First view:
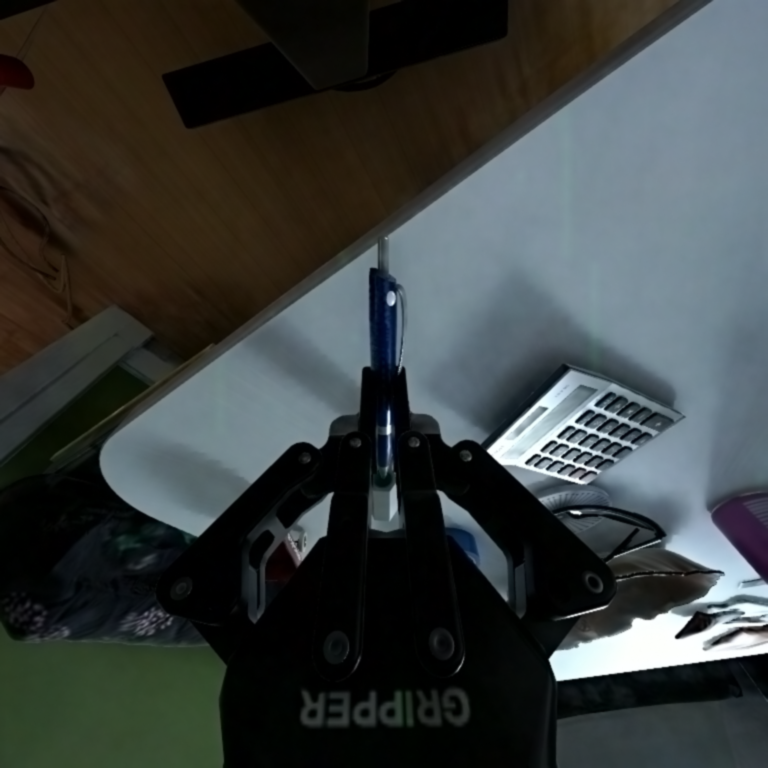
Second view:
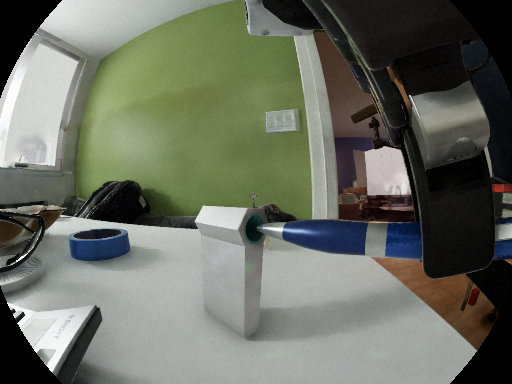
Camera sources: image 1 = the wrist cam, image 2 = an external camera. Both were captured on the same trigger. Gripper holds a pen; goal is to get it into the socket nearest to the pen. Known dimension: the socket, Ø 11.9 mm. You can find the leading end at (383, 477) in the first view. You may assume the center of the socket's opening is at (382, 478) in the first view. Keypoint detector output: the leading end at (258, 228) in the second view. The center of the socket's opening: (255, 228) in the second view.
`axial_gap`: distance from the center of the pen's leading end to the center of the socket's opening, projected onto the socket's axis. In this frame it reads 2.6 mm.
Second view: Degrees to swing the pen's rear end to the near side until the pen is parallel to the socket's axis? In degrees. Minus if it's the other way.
0
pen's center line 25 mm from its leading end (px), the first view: (383, 451)
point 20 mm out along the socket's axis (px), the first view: (382, 458)
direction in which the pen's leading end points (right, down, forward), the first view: [0.00, 0.78, 0.62]
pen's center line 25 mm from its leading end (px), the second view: (311, 234)
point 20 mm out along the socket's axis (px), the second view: (294, 233)
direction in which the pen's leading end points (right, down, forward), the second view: [-0.73, 0.03, 0.68]
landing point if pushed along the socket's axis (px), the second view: (254, 227)
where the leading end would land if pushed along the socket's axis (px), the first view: (383, 479)
